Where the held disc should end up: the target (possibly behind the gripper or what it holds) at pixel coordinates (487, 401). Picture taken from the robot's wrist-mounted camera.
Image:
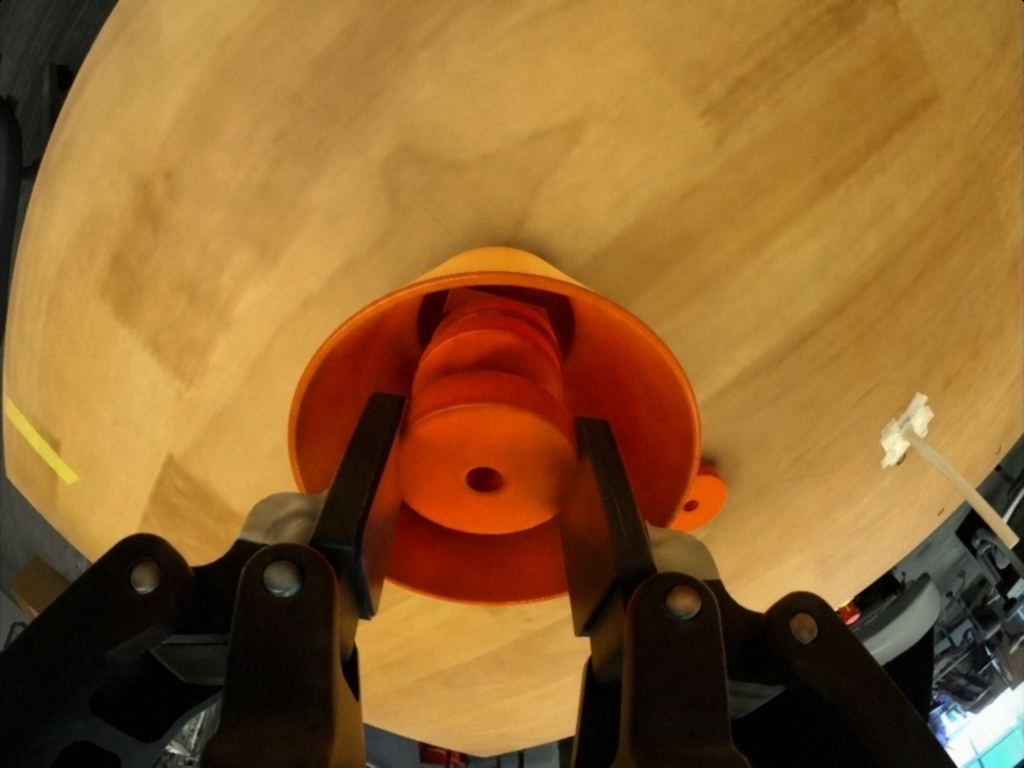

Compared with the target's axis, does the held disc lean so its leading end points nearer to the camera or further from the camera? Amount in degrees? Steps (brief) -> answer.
Leading end at [486, 443]
10 mm back along its center line: [484, 480]
If it were straight, that would be at [484, 474]
The difference has a component of 5.8 px further from the camera
At about 4.07 px/mm, that's 5.8 / 4.07 = 1.4 mm
Its rear end leans asin(1.4 / 10) = 8° that way, so its leading end points nearer to the camera
Answer: nearer, 8°

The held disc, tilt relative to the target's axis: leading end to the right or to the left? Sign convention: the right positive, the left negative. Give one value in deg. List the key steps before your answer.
Leading end at [486, 443]
10 mm back along its center line: [484, 480]
If it were straight, that would be at [484, 474]
The difference has a component of 0.7 px to the left
At about 5.36 px/mm, that's 0.7 / 5.36 = 0.1 mm
Its rear end leans asin(0.1 / 10) = 1° that way, so its leading end points to the right
Answer: 1
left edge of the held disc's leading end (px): [397, 438]
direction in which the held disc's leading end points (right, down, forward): [0.00, -0.59, 0.81]
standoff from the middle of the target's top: 17.4 mm
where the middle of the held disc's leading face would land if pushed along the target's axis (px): [487, 400]
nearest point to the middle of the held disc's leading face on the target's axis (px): [486, 443]
